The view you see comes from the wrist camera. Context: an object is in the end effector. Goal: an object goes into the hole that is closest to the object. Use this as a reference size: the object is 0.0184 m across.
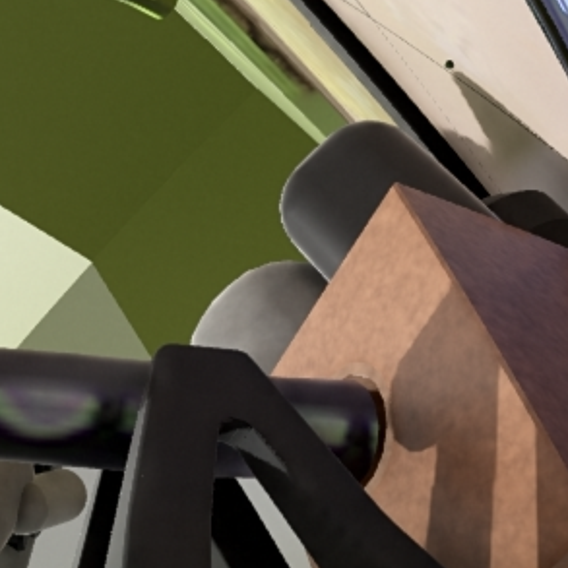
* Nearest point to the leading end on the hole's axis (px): (310, 429)
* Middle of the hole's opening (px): (347, 436)
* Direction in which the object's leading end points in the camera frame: [0.85, 0.05, 0.53]
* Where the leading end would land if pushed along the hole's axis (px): (391, 442)
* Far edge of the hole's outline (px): (314, 430)
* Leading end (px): (352, 436)
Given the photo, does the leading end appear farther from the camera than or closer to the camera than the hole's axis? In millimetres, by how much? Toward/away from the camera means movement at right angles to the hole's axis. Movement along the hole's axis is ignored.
13.5 mm closer
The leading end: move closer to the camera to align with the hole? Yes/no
No
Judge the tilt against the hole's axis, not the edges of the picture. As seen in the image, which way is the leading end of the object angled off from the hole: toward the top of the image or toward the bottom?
top
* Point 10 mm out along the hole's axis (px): (301, 428)
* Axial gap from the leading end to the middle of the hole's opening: 8.2 mm
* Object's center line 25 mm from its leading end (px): (218, 423)
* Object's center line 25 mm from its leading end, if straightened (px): (218, 413)
